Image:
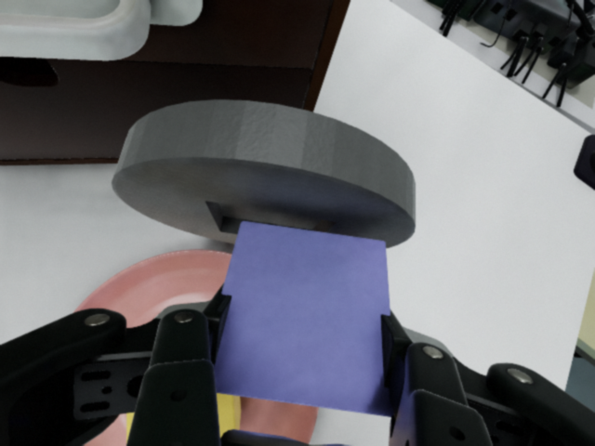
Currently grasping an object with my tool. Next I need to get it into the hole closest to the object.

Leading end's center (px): (305, 260)
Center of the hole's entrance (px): (268, 227)
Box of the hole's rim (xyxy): [204, 200, 337, 245]
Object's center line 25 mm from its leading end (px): (300, 311)
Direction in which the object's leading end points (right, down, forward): [0.12, -0.83, 0.54]
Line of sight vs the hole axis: 76°
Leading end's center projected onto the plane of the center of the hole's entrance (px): (309, 226)
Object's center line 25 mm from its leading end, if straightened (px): (299, 313)

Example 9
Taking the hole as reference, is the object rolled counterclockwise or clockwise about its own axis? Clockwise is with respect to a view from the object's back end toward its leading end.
Counterclockwise

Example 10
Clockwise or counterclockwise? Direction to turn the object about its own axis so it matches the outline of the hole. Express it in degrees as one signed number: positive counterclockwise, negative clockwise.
-7

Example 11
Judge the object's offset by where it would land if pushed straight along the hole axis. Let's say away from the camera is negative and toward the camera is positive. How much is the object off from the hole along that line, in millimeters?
+14.0 mm

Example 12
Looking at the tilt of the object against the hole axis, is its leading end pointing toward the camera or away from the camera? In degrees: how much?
17° away

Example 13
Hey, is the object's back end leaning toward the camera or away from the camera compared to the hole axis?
Toward

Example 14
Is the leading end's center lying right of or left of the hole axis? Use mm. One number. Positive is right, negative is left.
21.4

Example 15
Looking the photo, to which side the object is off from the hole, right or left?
Right

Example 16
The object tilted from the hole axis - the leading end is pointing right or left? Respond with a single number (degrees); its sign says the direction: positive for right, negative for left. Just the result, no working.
1
